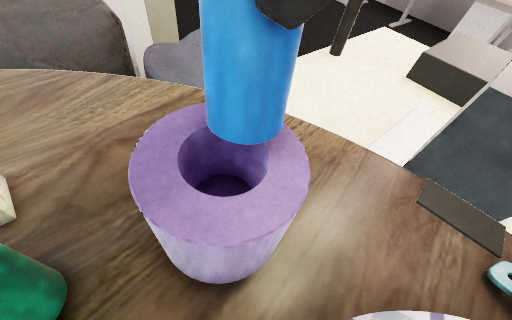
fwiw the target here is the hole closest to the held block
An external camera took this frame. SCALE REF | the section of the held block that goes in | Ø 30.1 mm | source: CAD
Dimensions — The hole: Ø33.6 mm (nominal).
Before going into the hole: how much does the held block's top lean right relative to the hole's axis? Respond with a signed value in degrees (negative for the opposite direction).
-2

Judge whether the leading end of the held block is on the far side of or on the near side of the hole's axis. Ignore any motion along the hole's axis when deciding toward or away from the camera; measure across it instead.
far side

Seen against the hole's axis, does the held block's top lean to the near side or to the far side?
far side

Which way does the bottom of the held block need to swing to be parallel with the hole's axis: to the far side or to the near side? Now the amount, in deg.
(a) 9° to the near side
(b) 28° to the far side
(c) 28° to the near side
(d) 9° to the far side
d
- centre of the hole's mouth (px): (224, 156)
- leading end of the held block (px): (244, 121)
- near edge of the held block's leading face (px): (243, 145)
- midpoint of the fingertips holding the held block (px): (253, 8)
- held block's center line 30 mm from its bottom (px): (251, 38)
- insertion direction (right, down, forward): [-0.13, 0.62, 0.78]
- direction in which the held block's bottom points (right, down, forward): [-0.10, 0.73, 0.68]
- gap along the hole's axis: 4.4 mm
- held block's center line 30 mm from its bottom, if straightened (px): (253, 45)
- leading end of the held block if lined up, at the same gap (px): (224, 148)
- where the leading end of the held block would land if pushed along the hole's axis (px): (243, 129)
